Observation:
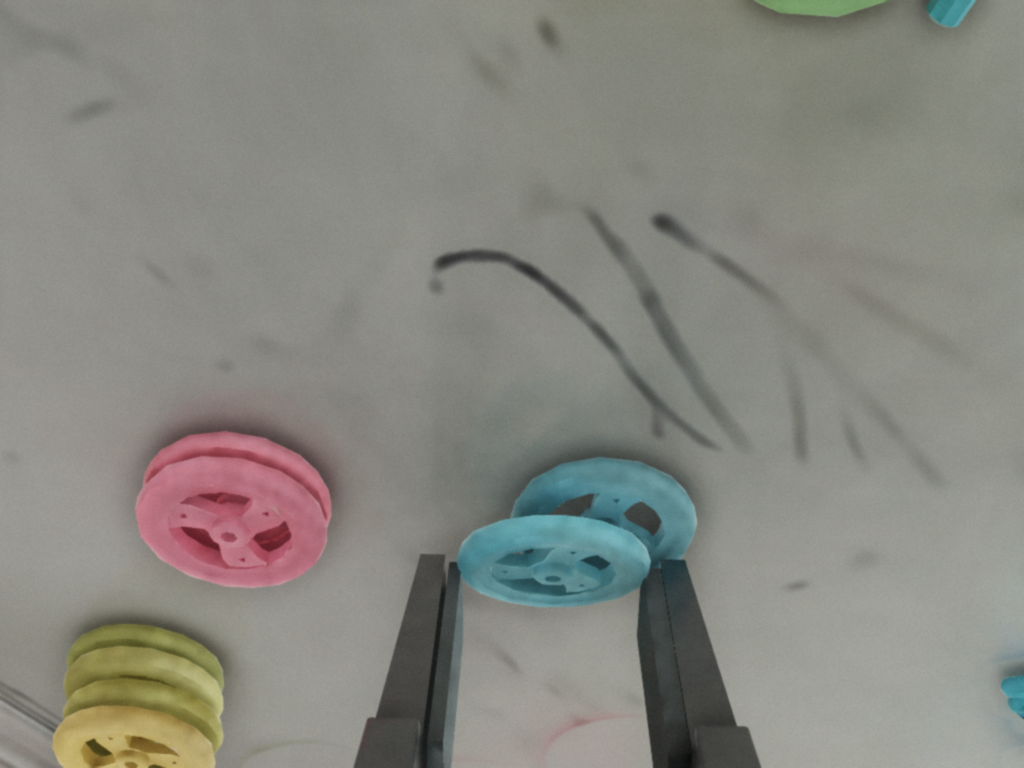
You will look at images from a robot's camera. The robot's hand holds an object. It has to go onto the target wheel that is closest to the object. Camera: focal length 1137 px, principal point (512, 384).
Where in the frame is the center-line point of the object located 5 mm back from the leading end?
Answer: (553, 578)

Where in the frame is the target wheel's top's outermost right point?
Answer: (695, 536)

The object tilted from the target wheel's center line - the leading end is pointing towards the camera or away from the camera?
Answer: Towards

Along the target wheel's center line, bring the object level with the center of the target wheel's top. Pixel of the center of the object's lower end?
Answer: (553, 527)

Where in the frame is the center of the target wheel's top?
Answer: (602, 536)

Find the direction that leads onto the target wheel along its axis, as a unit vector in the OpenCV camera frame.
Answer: [0.04, -0.70, 0.71]

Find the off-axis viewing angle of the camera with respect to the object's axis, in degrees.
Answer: 66.8°

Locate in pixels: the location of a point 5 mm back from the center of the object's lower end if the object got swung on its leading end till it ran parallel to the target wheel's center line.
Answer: (553, 575)

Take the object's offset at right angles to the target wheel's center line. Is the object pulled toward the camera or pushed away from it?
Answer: pulled

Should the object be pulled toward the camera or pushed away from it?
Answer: pushed

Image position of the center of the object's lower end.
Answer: (553, 549)

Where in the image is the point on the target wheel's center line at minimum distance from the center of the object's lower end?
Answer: (603, 558)

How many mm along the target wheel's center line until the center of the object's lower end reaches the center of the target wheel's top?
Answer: 4 mm

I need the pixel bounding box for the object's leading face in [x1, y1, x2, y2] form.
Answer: [459, 509, 647, 584]

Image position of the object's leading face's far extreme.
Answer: (555, 584)
